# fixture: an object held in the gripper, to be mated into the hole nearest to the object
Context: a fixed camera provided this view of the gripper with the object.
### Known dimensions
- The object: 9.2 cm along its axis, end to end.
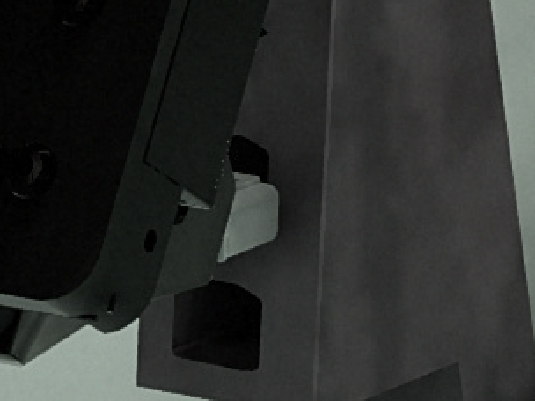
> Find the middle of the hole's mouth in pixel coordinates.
[223, 176]

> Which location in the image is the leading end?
[242, 205]

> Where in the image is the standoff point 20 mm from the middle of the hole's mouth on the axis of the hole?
[145, 200]

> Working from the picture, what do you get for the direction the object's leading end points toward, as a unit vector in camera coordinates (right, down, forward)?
[0.49, -0.16, 0.86]

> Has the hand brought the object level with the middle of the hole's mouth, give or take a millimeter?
yes

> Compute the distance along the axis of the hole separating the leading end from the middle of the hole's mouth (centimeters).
0.04 cm

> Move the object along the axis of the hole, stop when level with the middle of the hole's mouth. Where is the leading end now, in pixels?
[243, 204]

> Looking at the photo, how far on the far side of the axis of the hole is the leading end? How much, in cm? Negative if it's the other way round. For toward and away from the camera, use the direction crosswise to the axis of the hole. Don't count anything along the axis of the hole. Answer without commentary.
-0.17

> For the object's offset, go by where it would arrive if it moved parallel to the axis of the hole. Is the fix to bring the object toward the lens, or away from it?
Away from the lens, 1.7 mm.
